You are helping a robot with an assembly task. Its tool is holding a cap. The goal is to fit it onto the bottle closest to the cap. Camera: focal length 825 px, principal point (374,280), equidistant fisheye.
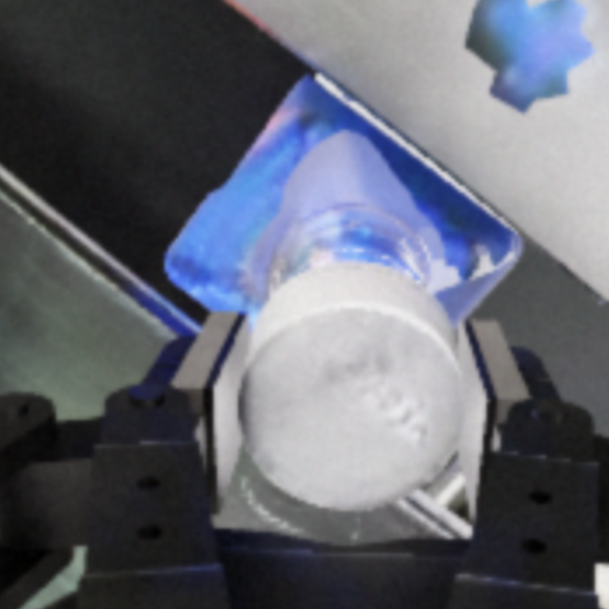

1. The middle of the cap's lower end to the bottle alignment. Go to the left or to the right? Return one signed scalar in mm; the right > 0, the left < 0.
0.2
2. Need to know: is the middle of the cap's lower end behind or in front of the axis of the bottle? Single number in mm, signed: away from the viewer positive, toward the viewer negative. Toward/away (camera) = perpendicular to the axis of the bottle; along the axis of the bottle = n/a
3.1
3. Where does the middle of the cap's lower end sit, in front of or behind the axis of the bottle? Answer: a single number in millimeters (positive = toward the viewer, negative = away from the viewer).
-3.1
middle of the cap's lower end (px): (352,361)
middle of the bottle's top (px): (353,323)
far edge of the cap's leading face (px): (352,452)
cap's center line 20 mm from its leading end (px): (352,406)
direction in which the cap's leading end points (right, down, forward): [-0.02, -0.30, 0.95]
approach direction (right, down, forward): [-0.02, -0.29, 0.96]
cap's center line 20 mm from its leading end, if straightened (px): (352,405)
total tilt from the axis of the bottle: 0.9 degrees
